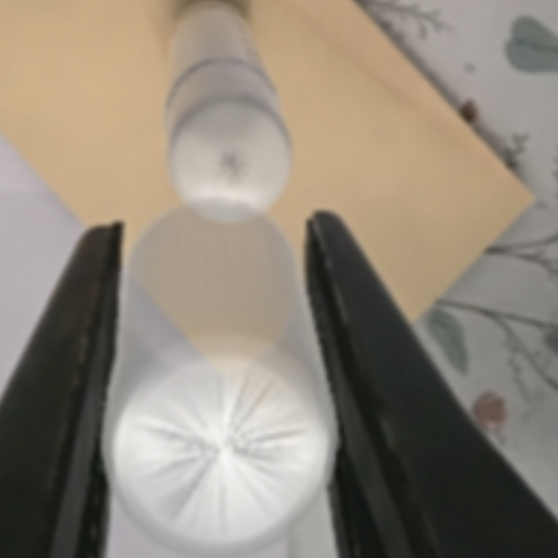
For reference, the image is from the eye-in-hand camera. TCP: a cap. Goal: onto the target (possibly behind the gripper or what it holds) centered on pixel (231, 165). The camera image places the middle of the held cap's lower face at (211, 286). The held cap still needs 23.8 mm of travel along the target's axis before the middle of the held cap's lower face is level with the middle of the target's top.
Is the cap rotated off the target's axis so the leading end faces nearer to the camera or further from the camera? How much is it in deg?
Nearer, 3°
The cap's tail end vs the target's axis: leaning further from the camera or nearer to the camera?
Further
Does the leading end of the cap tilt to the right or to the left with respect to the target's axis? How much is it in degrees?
Right, 1°
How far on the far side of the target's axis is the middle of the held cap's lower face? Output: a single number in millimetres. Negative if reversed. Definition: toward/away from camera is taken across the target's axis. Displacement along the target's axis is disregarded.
6.1
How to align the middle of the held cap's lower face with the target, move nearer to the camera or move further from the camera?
Nearer
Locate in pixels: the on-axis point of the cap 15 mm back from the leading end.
(216, 370)
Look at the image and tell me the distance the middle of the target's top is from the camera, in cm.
13.3 cm
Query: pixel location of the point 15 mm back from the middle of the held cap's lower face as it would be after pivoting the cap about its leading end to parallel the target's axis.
(217, 363)
